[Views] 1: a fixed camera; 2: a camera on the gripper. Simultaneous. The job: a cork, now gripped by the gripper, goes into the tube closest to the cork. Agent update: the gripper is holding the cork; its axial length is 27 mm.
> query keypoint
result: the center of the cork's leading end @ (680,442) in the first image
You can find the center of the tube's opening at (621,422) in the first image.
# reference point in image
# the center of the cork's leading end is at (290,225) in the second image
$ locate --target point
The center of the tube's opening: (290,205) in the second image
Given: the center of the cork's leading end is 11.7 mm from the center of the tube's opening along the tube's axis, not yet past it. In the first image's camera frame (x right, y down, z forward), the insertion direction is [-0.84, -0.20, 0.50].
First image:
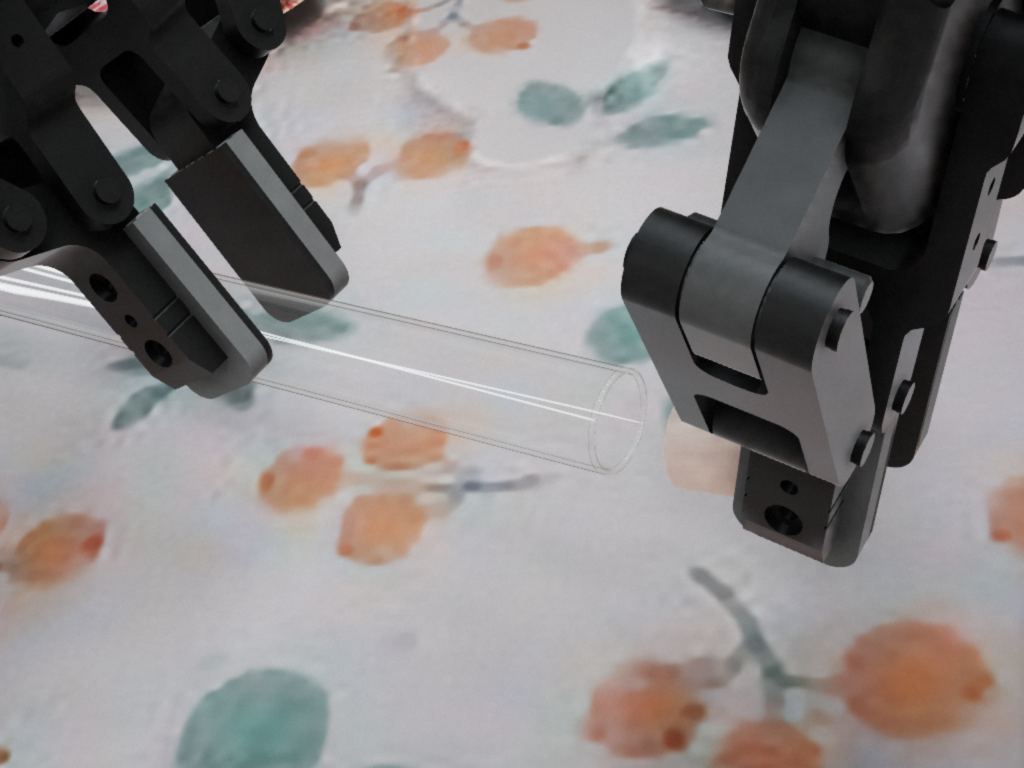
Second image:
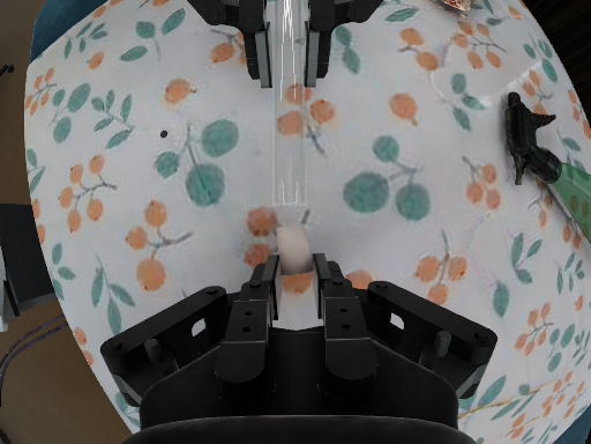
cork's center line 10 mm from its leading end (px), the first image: (734,446)
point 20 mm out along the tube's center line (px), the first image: (722,447)
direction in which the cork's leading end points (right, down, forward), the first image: [-0.89, -0.06, 0.46]
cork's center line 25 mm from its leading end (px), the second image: (297,269)
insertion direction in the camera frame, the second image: [-0.02, -1.00, -0.01]
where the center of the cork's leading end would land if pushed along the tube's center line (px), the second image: (289,205)
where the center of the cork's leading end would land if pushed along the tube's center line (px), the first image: (621,428)

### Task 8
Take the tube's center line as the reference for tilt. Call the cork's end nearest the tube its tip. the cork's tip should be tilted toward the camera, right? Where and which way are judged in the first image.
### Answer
no

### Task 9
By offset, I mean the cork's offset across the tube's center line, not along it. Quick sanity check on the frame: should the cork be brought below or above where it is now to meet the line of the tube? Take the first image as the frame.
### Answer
Above

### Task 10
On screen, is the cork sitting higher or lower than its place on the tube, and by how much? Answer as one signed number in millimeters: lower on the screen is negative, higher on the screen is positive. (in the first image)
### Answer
-1.0 mm

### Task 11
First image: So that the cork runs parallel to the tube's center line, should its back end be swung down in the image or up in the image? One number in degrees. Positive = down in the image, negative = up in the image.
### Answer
9

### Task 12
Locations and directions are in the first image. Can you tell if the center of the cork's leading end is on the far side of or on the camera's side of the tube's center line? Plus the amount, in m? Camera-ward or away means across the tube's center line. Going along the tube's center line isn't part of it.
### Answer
far side, 0.0007 m

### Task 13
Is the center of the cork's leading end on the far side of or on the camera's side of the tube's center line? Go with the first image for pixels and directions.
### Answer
far side

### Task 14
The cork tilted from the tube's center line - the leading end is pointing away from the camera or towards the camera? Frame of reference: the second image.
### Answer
away

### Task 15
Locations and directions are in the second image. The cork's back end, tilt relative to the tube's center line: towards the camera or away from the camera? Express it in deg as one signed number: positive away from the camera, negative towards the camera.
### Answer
-4
